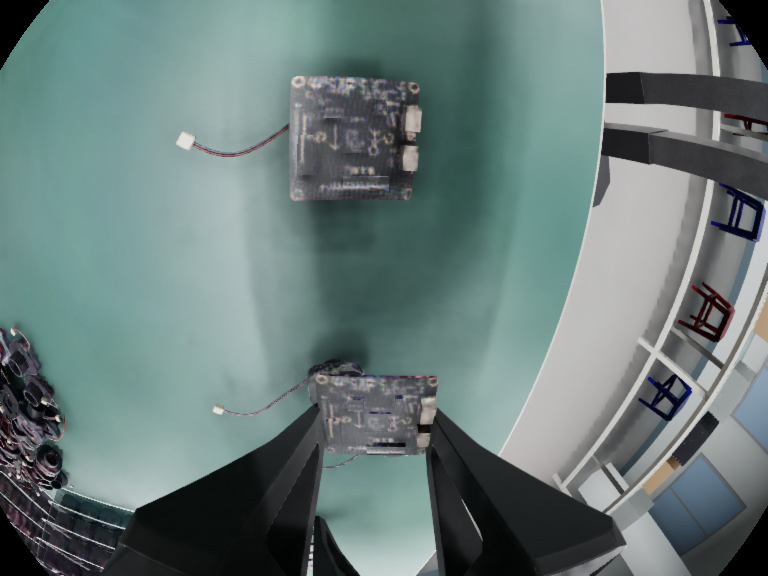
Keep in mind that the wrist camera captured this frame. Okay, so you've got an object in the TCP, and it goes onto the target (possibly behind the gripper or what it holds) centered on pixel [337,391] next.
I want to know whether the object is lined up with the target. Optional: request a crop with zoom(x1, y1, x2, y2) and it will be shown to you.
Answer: zoom(280, 260, 500, 480)
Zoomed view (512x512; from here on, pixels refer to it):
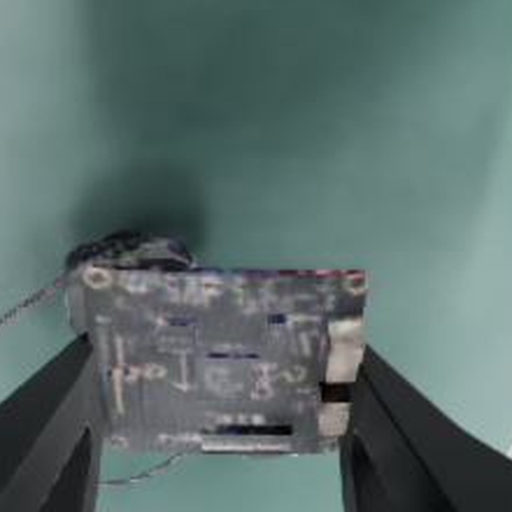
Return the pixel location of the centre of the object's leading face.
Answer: (222, 366)
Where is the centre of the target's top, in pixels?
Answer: (132, 305)
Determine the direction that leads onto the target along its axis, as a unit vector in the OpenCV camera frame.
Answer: [-0.22, -0.43, 0.87]
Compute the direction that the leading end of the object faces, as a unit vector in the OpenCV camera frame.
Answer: [-0.01, -0.35, 0.94]
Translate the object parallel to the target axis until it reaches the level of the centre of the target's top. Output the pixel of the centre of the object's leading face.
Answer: (191, 245)
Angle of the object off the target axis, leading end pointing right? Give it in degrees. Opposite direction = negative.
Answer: +11.2
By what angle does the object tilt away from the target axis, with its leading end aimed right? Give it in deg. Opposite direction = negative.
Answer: +11.2
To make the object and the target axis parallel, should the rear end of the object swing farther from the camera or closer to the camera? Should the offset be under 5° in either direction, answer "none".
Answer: farther
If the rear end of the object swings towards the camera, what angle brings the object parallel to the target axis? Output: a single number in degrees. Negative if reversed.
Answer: -6.8
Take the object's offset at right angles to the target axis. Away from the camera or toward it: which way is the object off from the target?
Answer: toward
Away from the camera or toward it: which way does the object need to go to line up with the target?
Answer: away
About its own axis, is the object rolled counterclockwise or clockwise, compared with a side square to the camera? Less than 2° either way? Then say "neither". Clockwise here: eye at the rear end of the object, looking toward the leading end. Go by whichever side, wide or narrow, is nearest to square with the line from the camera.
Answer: neither
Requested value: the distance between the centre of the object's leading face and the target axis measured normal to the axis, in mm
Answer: 17.6
